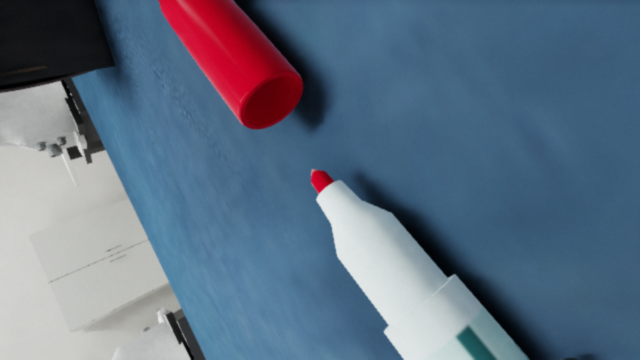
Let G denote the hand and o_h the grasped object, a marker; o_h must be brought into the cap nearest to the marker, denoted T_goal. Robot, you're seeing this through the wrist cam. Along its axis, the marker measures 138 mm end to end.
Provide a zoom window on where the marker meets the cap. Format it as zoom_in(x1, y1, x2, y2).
zoom_in(180, 10, 440, 270)
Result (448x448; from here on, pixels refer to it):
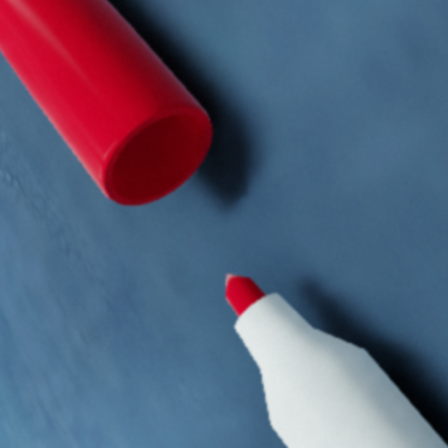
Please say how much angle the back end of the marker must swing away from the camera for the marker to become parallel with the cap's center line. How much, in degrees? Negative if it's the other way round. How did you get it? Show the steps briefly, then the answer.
If it were straight, the marker would be seen about 68° from end-on
It's seen about 67° from end-on
Its back end leans 68 - 67 = 1° closer to the camera, so its leading end points farther from the camera
Answer: 1
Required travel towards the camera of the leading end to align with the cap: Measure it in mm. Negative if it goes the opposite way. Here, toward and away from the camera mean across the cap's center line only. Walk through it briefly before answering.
Leading end at (226, 274), cap at (160, 159)
Gap along the axis ≈ 16.7 mm
Pushed straight in, it lands at (156, 185)
Its miss has a component of 17.8 px farther from the camera
Scale that way ≈ 4.24 px/mm
Offset = 17.8 / 4.24 = 4.2 mm
Answer: 4.2
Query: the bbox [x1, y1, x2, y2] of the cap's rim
[111, 114, 205, 200]
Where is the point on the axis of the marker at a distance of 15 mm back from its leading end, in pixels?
(300, 365)
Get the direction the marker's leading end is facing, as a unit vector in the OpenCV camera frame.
[-0.59, -0.73, 0.35]
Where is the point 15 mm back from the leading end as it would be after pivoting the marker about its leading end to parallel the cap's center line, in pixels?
(299, 366)
